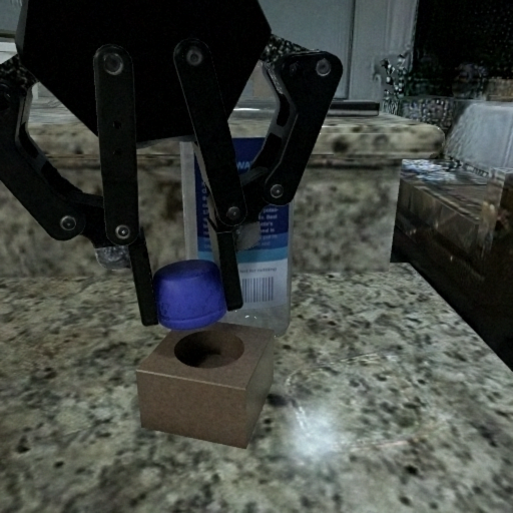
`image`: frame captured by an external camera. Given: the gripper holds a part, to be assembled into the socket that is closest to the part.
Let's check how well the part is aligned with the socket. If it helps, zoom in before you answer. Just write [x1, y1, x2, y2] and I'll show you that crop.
[60, 250, 250, 440]
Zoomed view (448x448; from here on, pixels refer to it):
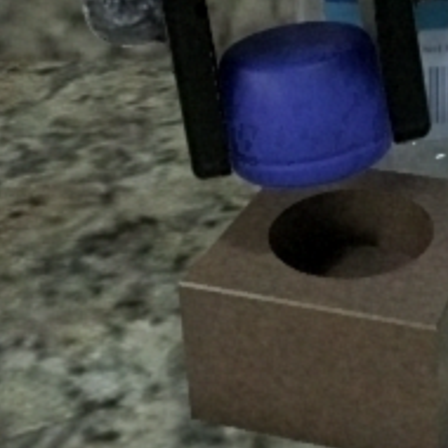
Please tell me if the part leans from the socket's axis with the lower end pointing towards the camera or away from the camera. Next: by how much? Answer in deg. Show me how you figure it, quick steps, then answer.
If it were straight, the part would be seen about 62° from end-on
It's seen about 66° from end-on
Its upper end leans 66 - 62 = 4° away from the camera, so its lower end points towards the camera
Answer: Towards, 4°
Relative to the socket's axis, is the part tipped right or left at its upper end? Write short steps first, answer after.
Lower end at (314, 157)
20 mm back along its center line: (298, 56)
If it were straight, that would be at (309, 57)
The difference has a component of 11.0 px left
At about 5.61 px/mm, that's 11.0 / 5.61 = 2.0 mm
Its upper end leans asin(2.0 / 20) = 6° that way, so its lower end points right
Answer: Left
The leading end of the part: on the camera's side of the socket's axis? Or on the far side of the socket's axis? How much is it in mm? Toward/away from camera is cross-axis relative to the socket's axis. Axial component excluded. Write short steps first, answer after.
Lower end at (314, 157), socket at (351, 230)
Gap along the axis ≈ 18.4 mm
Pushed straight in, it lands at (318, 242)
Its miss has a component of 9.6 px towards the camera
Scale that way ≈ 2.82 px/mm
Offset = 9.6 / 2.82 = 3.4 mm
Answer: Camera's side, 3.4 mm
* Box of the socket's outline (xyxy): [268, 188, 434, 278]
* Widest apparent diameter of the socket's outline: 166 px
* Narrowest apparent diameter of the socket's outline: 89 px
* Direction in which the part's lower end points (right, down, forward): [0.10, 0.95, 0.30]
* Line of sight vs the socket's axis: 58°
